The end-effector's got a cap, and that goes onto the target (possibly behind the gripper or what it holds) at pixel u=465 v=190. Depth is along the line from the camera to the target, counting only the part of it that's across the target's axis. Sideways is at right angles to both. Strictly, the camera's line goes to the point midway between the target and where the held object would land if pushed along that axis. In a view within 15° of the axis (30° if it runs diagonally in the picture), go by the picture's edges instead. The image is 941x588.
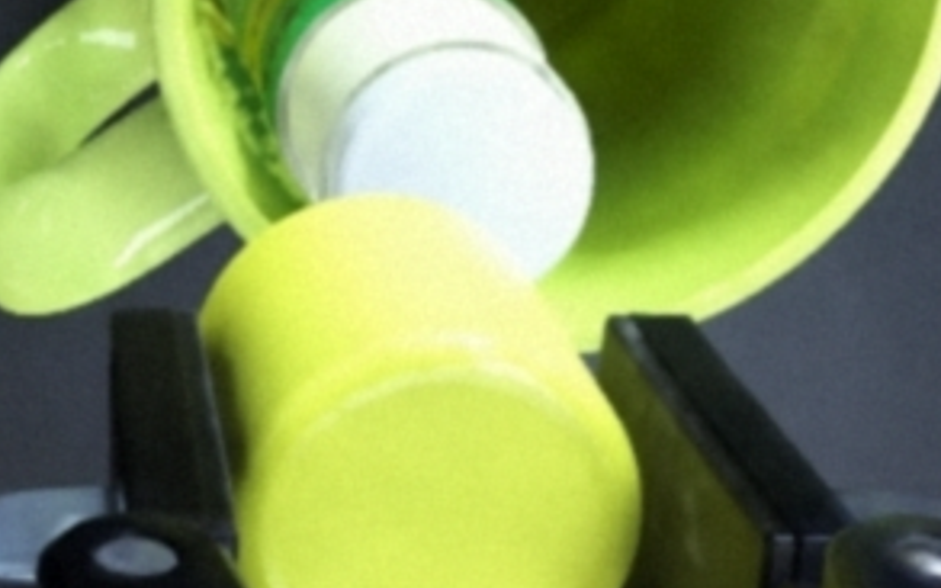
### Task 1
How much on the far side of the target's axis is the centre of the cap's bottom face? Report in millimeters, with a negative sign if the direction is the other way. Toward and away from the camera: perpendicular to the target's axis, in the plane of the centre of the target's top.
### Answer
0

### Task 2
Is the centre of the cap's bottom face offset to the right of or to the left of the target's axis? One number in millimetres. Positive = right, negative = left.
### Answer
-15

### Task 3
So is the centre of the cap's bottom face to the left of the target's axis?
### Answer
yes

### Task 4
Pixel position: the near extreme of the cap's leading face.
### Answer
(293, 212)

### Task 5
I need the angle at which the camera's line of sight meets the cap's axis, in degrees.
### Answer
26.2 degrees

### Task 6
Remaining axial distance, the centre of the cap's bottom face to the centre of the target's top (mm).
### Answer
23 mm

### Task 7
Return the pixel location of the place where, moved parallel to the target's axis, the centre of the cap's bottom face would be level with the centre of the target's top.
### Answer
(328, 259)

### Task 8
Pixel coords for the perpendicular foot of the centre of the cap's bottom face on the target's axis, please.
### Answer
(522, 285)
